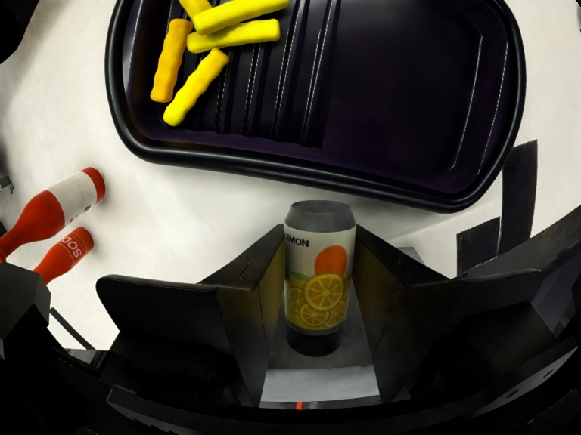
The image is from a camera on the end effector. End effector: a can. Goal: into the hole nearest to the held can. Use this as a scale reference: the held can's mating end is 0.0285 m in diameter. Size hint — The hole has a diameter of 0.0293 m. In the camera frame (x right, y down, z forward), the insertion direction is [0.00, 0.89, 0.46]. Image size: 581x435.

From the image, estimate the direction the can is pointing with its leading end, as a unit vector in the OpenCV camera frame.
[0.00, 0.97, 0.25]
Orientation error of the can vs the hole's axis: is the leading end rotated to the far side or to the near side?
Near side
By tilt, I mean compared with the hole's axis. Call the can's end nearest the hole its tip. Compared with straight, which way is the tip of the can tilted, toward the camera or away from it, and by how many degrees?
Toward the camera, 12°
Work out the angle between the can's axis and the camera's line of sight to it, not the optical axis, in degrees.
52
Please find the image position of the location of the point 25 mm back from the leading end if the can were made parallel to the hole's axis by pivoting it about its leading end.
(319, 277)
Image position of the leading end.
(315, 316)
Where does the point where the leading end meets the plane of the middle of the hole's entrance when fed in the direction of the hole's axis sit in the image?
(314, 328)
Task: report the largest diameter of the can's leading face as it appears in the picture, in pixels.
60
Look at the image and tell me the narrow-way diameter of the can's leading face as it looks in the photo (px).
36
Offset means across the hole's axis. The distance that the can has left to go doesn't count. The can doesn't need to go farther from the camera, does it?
No, it doesn't.
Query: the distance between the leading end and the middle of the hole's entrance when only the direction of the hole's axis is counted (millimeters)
9.6
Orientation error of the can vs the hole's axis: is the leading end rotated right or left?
Right
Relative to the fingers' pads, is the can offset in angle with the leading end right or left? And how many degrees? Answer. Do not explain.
0°
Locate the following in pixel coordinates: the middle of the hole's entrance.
(314, 331)
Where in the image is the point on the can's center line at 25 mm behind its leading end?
(318, 270)
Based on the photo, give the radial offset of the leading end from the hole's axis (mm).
1.9
